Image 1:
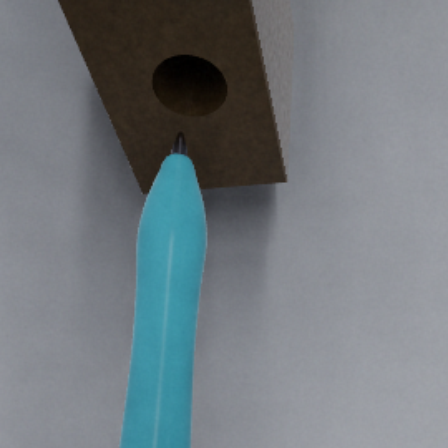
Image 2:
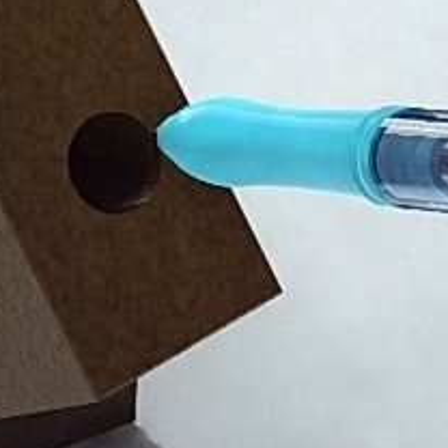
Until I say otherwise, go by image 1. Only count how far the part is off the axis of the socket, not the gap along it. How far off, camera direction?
2.1 mm too close to the camera.
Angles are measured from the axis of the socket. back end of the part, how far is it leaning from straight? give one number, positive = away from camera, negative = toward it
+8.7°
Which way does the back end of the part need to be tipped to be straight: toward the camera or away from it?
The back end needs to be tipped toward the camera.
